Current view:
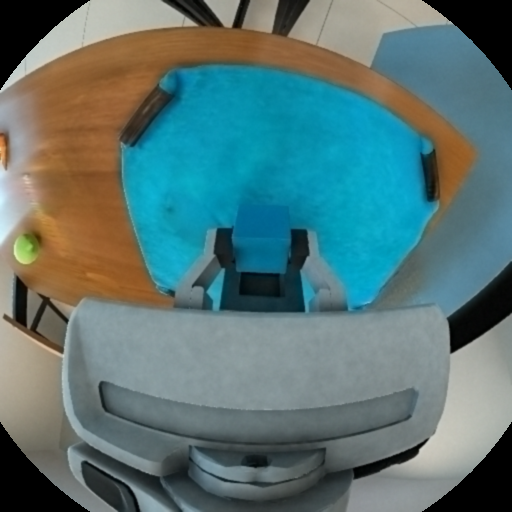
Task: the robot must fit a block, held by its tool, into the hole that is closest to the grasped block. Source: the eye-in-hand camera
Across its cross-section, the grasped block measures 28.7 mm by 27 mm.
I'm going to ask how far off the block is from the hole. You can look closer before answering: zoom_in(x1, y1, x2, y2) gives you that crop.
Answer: zoom_in(210, 190, 340, 320)
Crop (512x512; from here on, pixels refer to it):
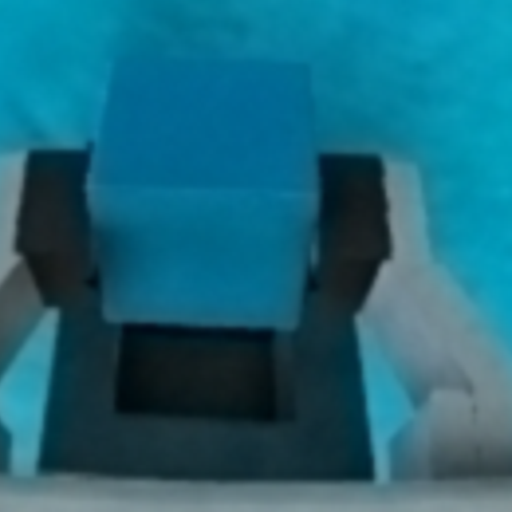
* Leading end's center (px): (204,256)
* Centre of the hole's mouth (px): (204,346)
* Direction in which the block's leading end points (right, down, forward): [0.01, 0.63, 0.78]
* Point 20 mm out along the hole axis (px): (217,272)
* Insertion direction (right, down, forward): [-0.08, 0.67, 0.73]
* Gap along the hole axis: 23.3 mm
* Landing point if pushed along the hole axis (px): (191,344)
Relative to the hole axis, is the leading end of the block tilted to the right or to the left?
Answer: Right
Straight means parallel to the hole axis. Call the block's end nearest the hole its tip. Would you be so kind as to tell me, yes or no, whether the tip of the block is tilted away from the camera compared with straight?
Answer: Yes
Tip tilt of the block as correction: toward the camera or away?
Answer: As correction, the tip should be tilted 4° toward the camera.
